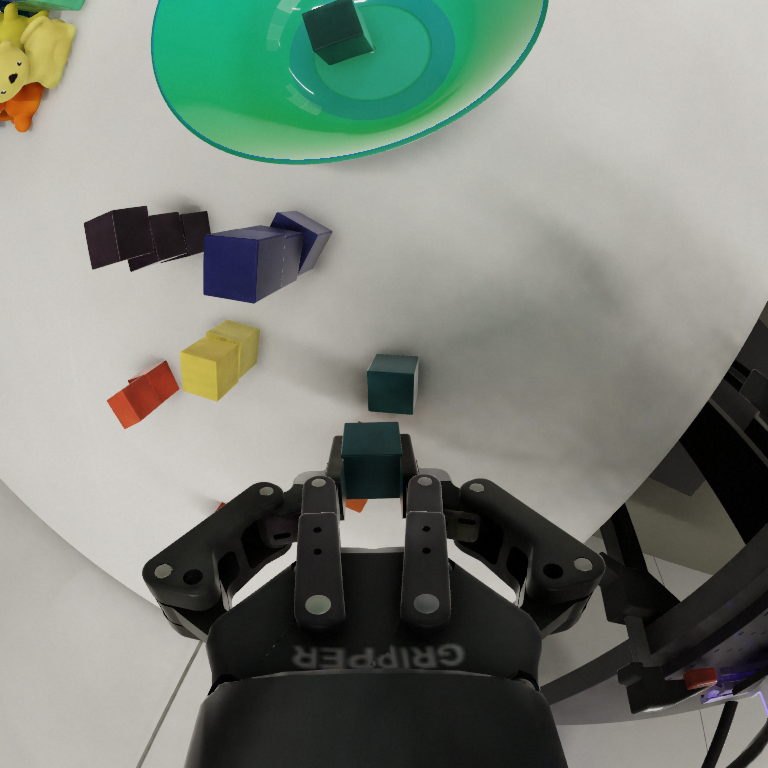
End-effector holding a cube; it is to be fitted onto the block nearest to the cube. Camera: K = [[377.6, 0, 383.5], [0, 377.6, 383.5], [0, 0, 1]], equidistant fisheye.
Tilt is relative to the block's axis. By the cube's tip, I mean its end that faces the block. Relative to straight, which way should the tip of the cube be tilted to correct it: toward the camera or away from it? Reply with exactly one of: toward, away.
toward
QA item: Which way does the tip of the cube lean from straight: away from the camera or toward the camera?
The tip leans 4° away from the camera.
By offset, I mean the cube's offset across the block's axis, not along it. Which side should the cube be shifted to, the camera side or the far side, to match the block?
The camera side, 10 mm.
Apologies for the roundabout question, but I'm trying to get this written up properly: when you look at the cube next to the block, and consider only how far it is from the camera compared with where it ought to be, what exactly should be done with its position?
Move it closer to the camera
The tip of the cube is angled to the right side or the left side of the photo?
It is angled to the left side.
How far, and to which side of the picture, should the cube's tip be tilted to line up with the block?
11° to the right
